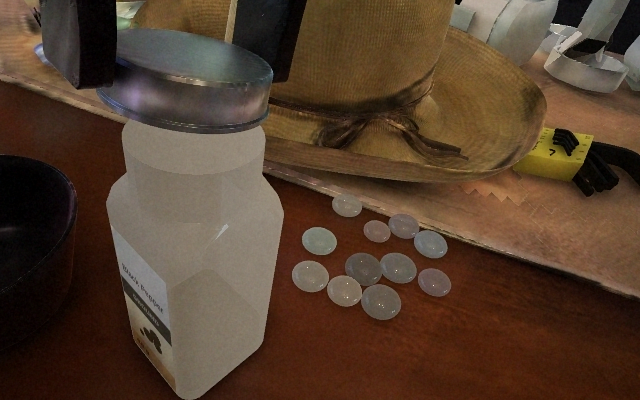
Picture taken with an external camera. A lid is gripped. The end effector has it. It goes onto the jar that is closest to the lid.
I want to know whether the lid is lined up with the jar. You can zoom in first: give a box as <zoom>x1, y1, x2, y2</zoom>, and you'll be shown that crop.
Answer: <zoom>30, 0, 310, 280</zoom>
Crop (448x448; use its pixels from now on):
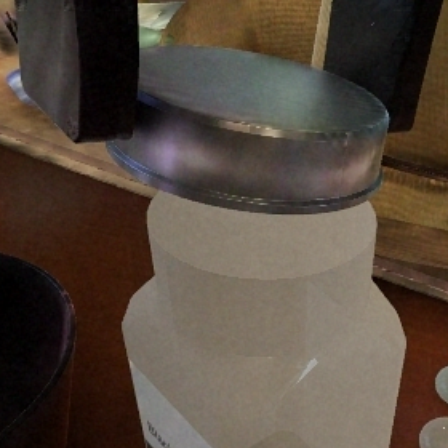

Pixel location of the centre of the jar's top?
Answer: (266, 213)

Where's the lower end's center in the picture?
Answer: (252, 156)

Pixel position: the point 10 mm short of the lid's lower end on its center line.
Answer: (257, 97)

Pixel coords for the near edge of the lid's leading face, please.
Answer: (255, 214)

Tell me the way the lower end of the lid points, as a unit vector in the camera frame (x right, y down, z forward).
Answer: [-0.24, 0.83, 0.51]

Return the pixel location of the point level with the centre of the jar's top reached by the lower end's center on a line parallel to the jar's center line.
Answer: (254, 200)

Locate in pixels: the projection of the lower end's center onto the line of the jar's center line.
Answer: (265, 169)

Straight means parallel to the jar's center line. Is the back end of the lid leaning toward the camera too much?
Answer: No

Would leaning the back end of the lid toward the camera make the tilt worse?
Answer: No

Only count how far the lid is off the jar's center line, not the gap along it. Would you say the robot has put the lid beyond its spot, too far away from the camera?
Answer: Yes
